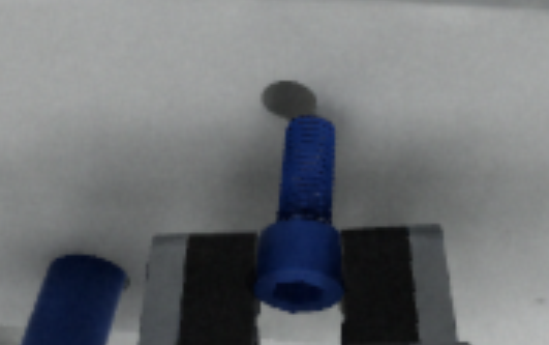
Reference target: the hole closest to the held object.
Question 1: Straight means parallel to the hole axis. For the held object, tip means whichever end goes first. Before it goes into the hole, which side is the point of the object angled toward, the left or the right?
It's angled toward the left.

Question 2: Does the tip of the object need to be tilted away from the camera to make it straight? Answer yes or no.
yes

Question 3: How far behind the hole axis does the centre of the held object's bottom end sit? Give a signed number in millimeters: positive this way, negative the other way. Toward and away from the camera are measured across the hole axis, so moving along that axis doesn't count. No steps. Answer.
2.4

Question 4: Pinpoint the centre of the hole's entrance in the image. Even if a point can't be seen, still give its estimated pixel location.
(288, 100)

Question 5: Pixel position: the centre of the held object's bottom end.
(310, 128)

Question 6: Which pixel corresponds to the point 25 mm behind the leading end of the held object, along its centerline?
(299, 270)

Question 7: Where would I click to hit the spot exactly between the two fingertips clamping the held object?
(299, 237)

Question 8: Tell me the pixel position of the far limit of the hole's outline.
(286, 118)

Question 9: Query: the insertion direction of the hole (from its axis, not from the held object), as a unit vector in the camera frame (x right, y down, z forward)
[0.04, -0.65, 0.76]

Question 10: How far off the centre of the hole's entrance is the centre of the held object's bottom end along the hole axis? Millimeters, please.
3.5 mm

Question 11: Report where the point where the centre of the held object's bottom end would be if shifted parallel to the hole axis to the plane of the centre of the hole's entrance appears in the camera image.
(312, 113)

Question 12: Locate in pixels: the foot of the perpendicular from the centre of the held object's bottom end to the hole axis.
(286, 116)

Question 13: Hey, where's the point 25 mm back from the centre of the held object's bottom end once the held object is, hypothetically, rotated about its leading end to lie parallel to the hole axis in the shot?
(295, 263)
